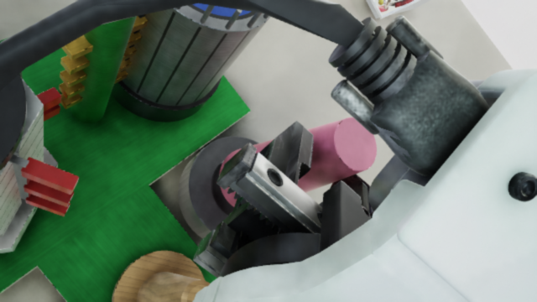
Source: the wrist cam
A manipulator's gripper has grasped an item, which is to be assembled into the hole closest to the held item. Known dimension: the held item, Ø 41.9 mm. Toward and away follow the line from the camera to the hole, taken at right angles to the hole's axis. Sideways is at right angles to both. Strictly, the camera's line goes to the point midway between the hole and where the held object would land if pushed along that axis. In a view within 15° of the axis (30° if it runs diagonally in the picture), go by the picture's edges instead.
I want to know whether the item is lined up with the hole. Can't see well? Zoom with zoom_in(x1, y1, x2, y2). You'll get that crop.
zoom_in(180, 50, 420, 290)
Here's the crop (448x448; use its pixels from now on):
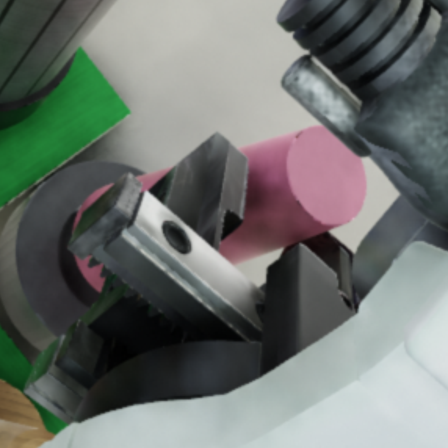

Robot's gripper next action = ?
Swing the item's back end 5 degrees toward the top of the picture, pivoting on its leading end. Move the item 2.2 mm toward the bottom of the picture and 3.3 mm to the far side. Then guide it straight in.
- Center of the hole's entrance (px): [114, 255]
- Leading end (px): [127, 241]
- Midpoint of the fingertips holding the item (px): [254, 189]
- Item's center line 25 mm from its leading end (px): [162, 230]
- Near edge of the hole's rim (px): [65, 283]
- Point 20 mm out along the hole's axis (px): [138, 243]
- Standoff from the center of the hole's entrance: 19.9 mm
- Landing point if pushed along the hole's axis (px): [105, 254]
